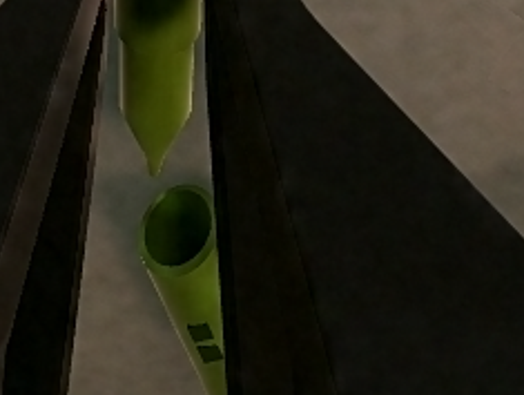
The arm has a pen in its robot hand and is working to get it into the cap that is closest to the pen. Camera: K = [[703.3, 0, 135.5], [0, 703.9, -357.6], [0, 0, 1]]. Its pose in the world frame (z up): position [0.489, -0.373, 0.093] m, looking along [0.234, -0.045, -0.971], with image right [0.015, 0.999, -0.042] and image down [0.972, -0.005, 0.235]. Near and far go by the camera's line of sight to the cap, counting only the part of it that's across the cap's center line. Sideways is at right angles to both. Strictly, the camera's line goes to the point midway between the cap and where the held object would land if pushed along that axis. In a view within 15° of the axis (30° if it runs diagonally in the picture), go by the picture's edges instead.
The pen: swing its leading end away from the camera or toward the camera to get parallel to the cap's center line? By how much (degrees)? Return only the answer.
Toward, 10°

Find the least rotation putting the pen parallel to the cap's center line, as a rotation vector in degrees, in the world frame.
[0, 0, 22]

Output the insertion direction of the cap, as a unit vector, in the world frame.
[0.94, 0.34, 0.00]

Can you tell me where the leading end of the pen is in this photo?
[153, 172]

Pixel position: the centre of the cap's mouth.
[177, 226]

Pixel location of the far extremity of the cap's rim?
[164, 197]

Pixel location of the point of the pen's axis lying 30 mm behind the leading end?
[157, 26]

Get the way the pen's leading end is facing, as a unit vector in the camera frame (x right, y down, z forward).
[-0.01, 0.97, 0.24]

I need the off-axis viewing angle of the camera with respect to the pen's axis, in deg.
39°

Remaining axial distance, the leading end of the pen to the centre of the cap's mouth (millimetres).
12.5 mm

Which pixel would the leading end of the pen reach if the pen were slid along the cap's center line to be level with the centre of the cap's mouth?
[178, 226]
